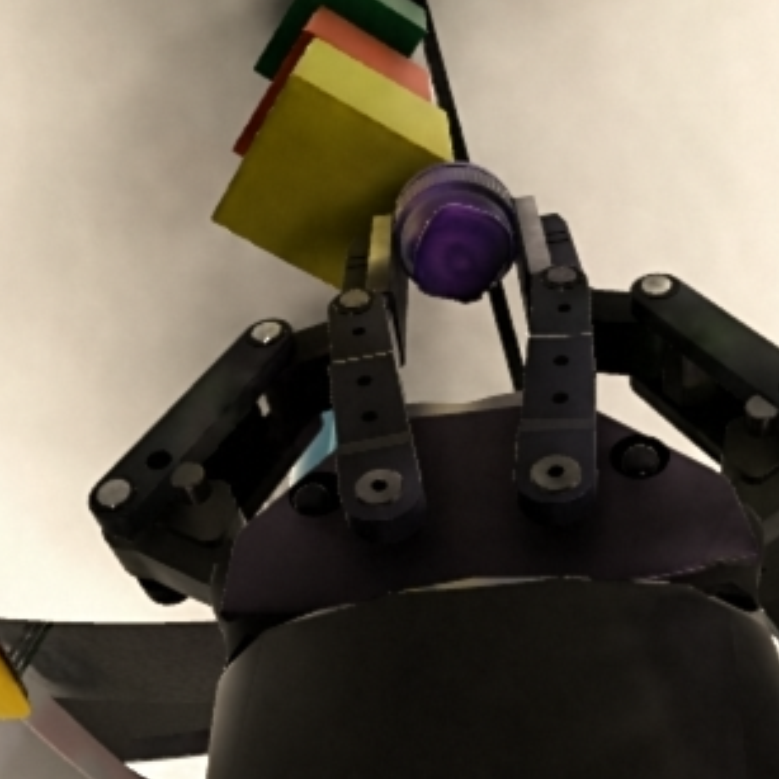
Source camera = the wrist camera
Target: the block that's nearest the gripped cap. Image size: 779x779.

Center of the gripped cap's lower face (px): (455, 218)
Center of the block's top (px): (328, 195)
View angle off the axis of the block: 24°
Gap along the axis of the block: 6 mm
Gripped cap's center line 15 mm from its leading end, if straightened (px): (458, 243)
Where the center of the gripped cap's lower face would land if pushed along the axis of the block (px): (454, 209)

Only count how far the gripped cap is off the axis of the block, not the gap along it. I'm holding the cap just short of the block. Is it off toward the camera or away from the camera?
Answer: It's off away from the camera.

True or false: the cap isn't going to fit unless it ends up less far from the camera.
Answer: True

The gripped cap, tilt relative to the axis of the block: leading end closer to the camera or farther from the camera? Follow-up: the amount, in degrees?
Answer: 4° farther

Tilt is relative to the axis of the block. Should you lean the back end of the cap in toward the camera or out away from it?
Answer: away

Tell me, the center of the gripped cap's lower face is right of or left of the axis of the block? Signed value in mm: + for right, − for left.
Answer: 34
